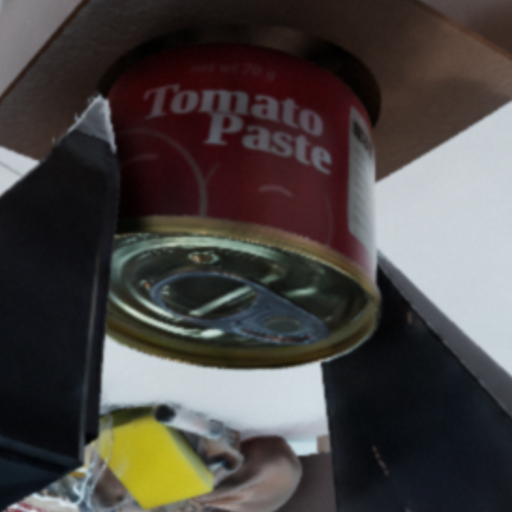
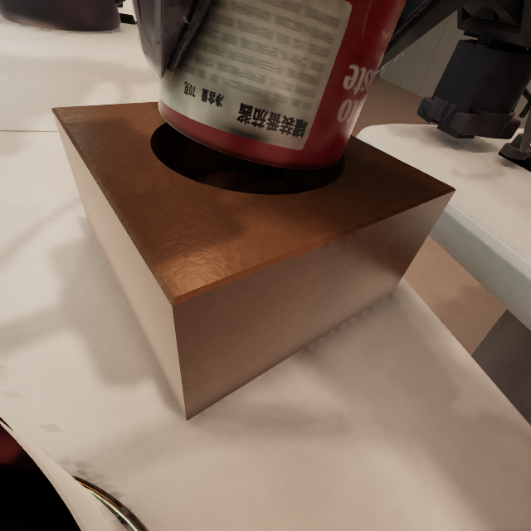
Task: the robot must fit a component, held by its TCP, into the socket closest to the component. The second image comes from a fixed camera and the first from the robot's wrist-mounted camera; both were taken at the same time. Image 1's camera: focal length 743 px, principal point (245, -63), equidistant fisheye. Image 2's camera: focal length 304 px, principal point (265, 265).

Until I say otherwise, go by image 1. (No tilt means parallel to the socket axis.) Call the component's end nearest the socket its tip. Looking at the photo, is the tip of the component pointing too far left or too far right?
It's pointing too far right.
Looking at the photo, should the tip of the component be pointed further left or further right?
It should be pointed further left.
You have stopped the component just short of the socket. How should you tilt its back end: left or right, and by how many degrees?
Right, 6°
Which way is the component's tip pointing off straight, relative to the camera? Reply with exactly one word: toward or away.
away
